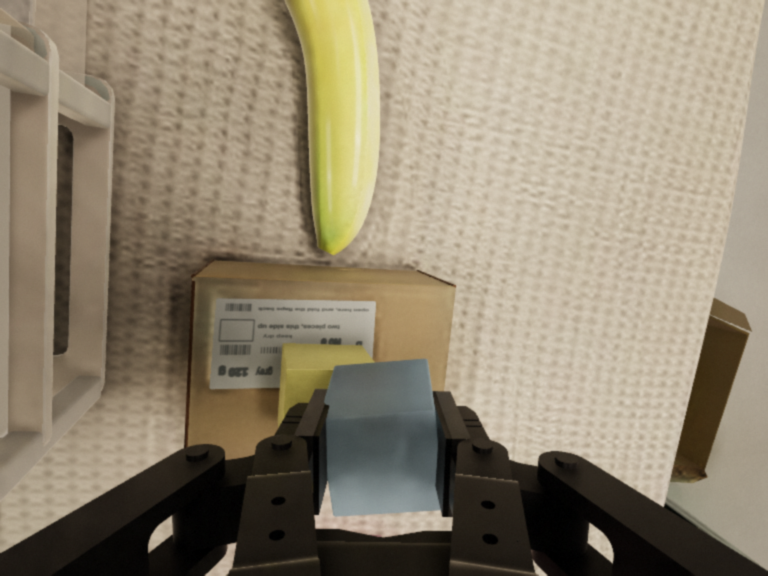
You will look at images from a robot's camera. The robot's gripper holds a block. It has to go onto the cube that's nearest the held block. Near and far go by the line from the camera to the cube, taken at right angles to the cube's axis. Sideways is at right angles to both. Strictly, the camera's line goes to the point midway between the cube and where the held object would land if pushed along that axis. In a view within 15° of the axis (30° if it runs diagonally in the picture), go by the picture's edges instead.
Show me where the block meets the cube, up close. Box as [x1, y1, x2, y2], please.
[210, 240, 500, 530]
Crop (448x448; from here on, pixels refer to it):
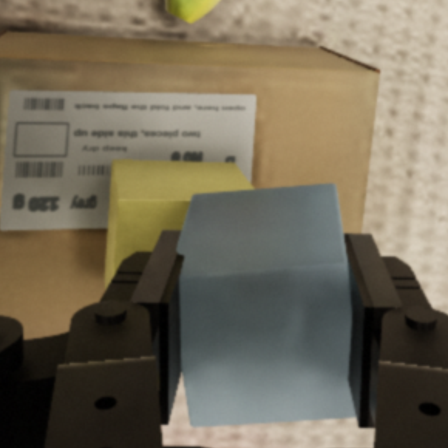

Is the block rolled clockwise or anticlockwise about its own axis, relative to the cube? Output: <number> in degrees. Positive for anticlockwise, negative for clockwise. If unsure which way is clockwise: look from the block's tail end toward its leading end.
+12

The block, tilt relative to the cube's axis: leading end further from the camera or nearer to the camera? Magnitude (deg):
Nearer, 1 deg

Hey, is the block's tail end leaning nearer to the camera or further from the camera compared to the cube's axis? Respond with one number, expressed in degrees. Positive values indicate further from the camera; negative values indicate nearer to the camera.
+1

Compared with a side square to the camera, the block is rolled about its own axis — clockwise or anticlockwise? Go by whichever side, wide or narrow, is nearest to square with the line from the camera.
Anticlockwise

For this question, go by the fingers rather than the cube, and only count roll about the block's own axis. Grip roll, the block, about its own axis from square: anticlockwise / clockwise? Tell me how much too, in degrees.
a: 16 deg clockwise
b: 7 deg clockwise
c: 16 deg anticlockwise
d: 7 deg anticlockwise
d

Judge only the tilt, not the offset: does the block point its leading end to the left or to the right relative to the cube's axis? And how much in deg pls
Right, 16 deg

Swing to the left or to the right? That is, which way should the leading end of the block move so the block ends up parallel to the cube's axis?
Left

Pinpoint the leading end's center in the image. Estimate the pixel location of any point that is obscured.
(270, 252)

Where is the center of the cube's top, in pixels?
(187, 269)

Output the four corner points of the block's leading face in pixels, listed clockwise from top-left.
(191, 192), (336, 181), (346, 310), (209, 319)

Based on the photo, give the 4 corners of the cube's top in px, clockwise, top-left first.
(116, 198), (264, 200), (252, 335), (107, 340)

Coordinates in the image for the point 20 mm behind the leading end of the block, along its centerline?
(268, 302)

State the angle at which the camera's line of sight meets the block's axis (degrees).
30 deg

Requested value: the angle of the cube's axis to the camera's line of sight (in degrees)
25 deg

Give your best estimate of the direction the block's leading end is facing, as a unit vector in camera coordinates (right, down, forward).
[0.03, -0.28, 0.96]

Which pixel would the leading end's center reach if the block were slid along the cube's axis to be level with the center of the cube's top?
(264, 242)

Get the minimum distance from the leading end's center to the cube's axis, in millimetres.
19.8 mm

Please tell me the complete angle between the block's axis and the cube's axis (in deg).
17 deg
